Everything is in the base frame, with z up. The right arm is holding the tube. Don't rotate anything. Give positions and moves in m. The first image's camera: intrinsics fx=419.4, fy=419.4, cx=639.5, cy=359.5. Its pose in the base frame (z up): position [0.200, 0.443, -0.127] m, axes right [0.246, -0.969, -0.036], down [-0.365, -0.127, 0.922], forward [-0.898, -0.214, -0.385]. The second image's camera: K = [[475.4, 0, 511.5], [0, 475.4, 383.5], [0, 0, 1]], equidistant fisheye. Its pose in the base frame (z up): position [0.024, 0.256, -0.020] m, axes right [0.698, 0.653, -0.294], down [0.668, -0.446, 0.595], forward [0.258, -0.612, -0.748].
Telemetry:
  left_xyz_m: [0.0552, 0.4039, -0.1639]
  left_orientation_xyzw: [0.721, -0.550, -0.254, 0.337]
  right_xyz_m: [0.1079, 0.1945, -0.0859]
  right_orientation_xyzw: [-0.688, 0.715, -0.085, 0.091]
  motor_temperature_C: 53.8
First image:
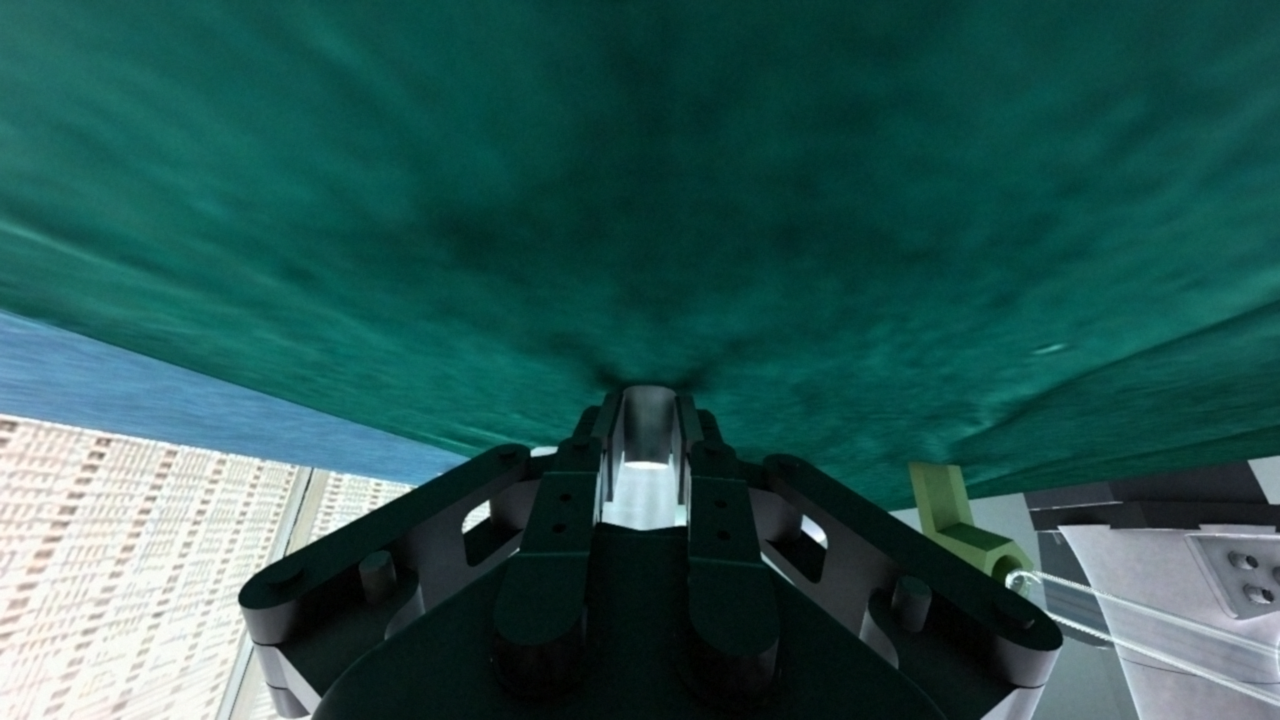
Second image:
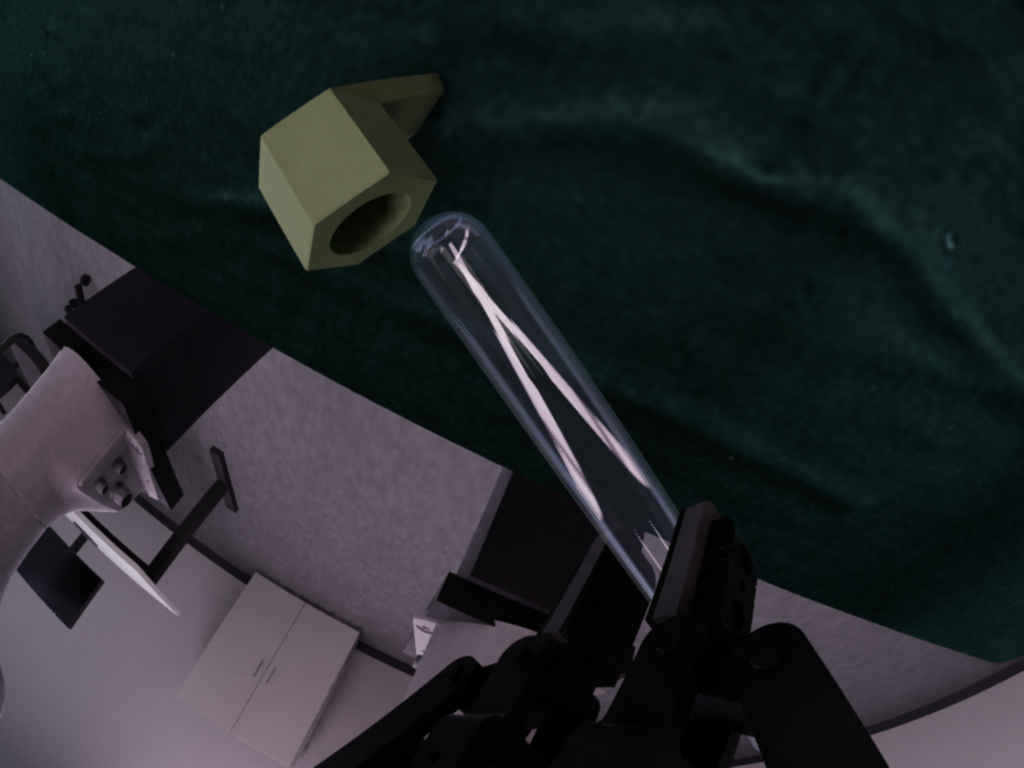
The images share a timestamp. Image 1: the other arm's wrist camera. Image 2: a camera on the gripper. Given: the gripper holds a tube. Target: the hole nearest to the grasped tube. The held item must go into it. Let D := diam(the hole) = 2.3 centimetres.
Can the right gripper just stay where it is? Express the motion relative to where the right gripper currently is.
[0.0000, 0.0000, 0.0000]
